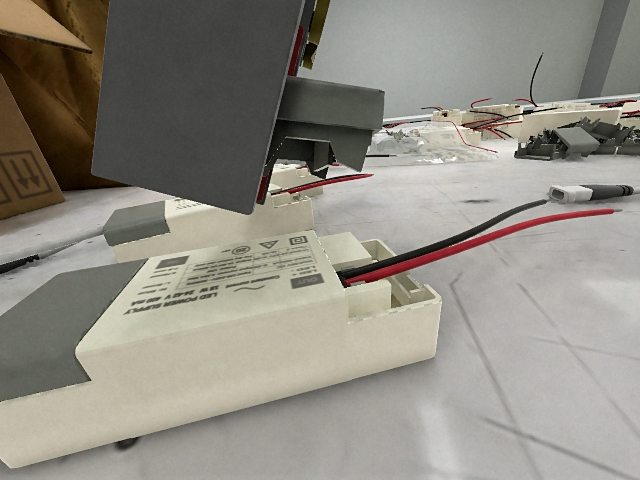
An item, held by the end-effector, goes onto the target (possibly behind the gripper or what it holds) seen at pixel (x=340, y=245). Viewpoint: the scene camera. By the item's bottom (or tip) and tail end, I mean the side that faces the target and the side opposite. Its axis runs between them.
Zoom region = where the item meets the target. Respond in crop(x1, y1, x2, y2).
crop(160, 50, 410, 300)
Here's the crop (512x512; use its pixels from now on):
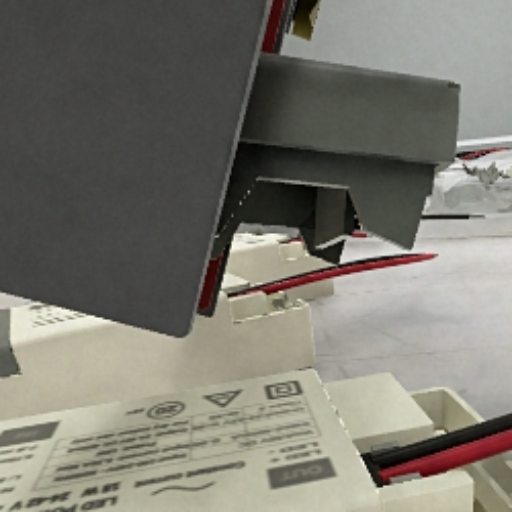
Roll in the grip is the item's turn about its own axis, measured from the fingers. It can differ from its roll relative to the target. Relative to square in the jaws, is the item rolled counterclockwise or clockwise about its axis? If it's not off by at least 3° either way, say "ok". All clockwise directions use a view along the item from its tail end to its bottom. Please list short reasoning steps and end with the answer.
Across its bottom, its midline runs from (200, 253) to (366, 265)
Square in the fingers, that would run from (200, 253) to (367, 264)
So it's rolled about 2° counterclockwise
=> ok
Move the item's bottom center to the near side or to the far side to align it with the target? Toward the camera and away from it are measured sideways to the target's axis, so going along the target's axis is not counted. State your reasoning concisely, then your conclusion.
Bottom at (286, 259), target at (370, 401)
Gap along the axis ≈ 23.1 mm
Pushed straight on, it lands at (305, 415)
Its miss has a component of 8.1 px to the near side
Scale that way ≈ 2.98 px/mm
Offset = 8.1 / 2.98 = 2.7 mm
=> Far side
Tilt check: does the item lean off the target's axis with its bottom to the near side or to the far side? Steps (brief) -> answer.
If it were straight, the item would be seen about 80° from end-on
It's seen about 94° from end-on
Its tail end leans 94 - 80 = 14° to the far side, so its bottom points to the near side
=> Near side
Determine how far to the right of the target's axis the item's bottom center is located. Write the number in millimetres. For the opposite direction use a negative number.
-9.9
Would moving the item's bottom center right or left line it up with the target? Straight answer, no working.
Right
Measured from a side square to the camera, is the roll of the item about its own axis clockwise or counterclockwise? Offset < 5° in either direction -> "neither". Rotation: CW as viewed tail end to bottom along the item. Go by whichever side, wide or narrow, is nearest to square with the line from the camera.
Counterclockwise
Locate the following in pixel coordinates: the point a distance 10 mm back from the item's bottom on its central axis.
(289, 179)
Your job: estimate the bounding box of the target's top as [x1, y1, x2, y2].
[316, 370, 436, 440]
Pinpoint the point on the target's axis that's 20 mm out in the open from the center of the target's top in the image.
(361, 270)
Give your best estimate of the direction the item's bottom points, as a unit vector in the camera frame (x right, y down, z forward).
[-0.06, 0.98, 0.17]
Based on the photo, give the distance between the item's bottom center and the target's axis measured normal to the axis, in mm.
10.3
